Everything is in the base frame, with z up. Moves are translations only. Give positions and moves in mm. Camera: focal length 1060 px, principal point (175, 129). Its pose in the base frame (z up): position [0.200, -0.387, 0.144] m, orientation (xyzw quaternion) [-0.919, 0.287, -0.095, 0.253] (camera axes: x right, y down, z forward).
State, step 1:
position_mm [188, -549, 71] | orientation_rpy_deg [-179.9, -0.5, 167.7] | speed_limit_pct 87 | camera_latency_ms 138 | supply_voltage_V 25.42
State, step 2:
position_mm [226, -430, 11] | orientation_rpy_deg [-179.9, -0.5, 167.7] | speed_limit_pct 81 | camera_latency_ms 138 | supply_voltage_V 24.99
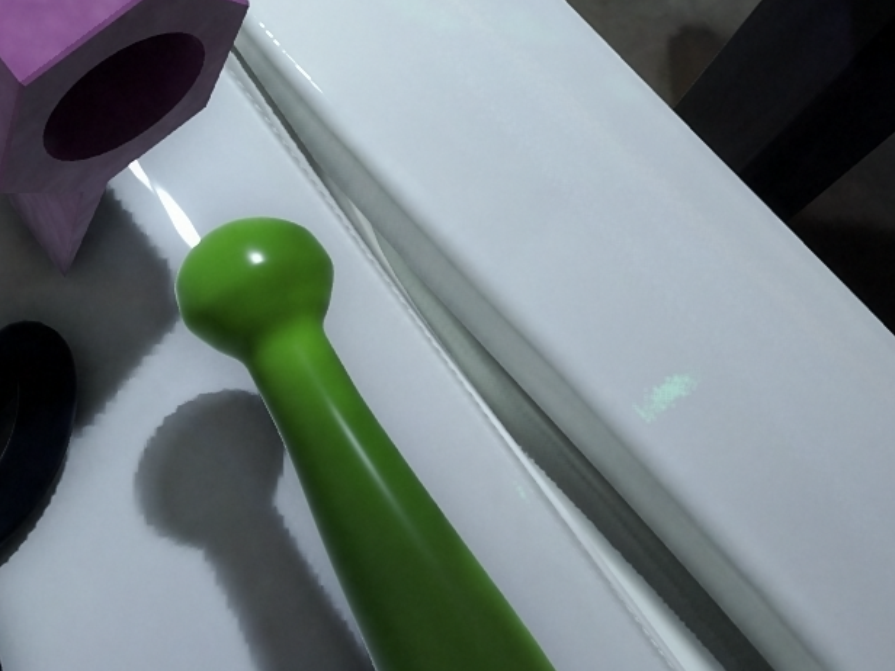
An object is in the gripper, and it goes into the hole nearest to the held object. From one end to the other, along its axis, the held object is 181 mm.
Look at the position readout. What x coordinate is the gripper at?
226 mm
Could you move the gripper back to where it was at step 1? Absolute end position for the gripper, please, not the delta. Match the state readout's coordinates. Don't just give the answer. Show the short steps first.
Now at [226, -430, 11]
Move by [-38, -119, 60]
x: 226 - 38 = 188
y: -430 - 119 = -549
z: 11 + 60 = 71
Answer: [188, -549, 71]
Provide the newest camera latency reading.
138 ms
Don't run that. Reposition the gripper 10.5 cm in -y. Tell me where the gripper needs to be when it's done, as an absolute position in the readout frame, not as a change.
[226, -535, 11]
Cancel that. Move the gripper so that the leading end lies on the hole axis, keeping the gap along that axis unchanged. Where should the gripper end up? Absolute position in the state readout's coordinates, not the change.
[222, -430, 23]
